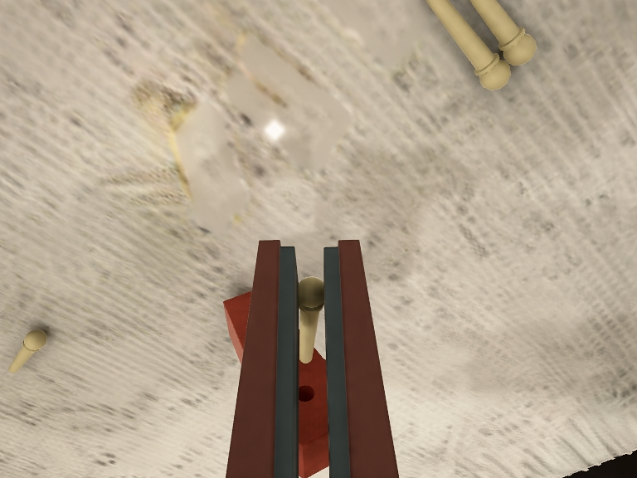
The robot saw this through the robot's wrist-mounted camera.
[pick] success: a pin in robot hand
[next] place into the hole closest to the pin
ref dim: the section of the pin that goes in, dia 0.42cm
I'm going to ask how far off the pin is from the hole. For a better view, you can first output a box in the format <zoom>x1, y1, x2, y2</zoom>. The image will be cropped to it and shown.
<zoom>250, 250, 410, 410</zoom>
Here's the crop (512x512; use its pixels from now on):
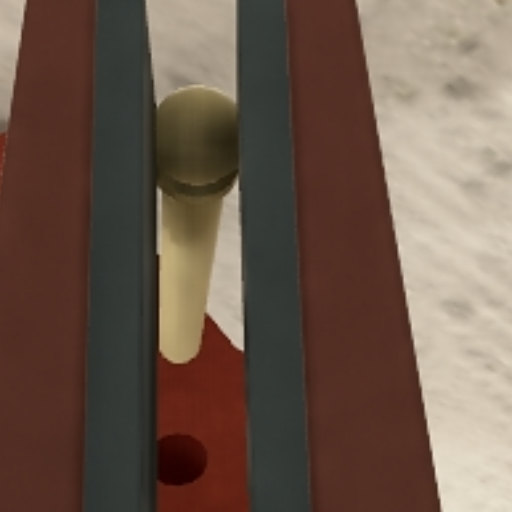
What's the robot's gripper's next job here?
Tilt the pin's tail end 5° left and 5° to the far side, pivoting on its leading end. Shift the pin 0.6 mm left and 5.5 mm to the near side. Then push it straight in.
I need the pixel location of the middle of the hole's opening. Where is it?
(177, 459)
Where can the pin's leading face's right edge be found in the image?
(199, 351)
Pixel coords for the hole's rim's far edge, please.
(176, 433)
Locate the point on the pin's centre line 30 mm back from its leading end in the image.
(200, 105)
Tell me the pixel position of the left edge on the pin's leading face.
(157, 351)
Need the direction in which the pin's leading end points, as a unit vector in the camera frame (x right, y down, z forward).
[-0.07, 0.76, 0.65]
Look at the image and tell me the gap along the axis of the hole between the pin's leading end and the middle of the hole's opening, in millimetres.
7.1 mm
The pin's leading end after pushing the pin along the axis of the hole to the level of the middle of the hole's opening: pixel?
(181, 404)
